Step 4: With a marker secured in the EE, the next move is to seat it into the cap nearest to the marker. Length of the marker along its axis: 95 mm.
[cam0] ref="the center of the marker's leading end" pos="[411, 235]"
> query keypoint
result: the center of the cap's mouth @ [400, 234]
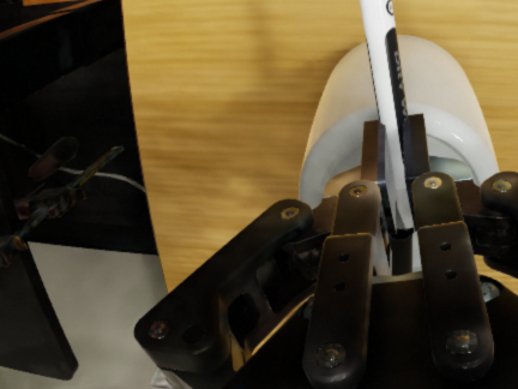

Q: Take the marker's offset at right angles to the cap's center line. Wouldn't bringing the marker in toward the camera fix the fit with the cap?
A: No

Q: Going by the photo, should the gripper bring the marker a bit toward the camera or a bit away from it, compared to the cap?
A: A bit away from the camera, 7.3 mm.

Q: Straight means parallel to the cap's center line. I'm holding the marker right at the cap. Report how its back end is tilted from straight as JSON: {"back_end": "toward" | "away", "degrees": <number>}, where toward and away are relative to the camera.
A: {"back_end": "away", "degrees": 3.1}

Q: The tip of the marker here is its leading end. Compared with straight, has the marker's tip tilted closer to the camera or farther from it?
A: Closer to the camera.
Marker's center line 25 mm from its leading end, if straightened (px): [410, 175]
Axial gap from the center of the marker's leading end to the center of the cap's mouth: 3.9 mm

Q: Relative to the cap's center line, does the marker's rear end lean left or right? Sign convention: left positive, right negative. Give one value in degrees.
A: 7.1

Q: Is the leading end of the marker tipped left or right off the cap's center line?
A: Right
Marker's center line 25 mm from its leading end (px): [402, 174]
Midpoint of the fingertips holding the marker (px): [398, 142]
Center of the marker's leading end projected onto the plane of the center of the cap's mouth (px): [411, 244]
